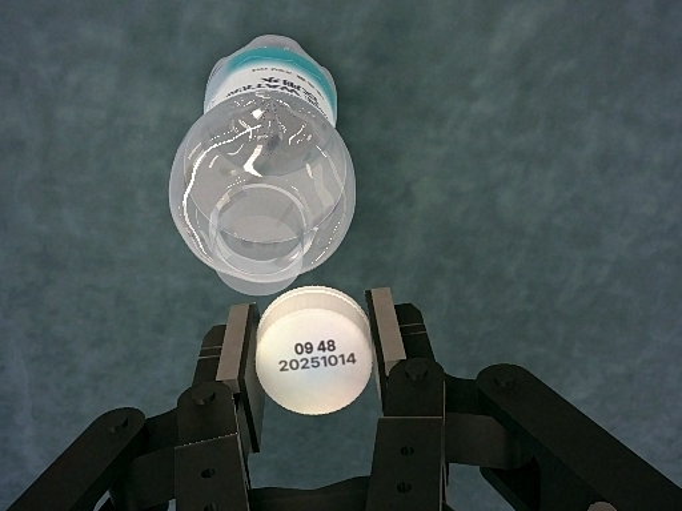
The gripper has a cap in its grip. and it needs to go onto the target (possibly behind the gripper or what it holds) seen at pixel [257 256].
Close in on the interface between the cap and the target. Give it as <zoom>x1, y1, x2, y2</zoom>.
<zoom>170, 140, 500, 470</zoom>
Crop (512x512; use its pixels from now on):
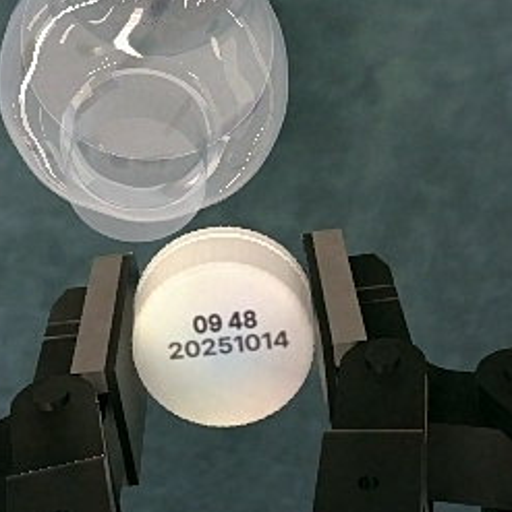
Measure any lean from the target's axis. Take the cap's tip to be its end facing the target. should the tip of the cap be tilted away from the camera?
no
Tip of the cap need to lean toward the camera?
Yes
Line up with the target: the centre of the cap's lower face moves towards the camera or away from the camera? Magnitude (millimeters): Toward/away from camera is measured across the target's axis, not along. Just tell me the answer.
15 mm towards
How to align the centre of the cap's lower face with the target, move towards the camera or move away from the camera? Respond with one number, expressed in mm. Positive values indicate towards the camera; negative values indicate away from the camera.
15
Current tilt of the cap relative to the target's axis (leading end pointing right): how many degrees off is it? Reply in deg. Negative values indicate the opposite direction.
2
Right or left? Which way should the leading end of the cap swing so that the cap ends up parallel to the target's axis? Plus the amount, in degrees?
2° left
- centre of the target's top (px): (136, 181)
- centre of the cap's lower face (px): (223, 310)
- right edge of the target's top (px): (207, 182)
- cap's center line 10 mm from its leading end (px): (223, 335)
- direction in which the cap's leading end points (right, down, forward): [-0.03, -0.31, 0.95]
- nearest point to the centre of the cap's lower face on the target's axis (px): (131, 231)
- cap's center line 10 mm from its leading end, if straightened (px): (225, 344)
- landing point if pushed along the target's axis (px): (221, 256)
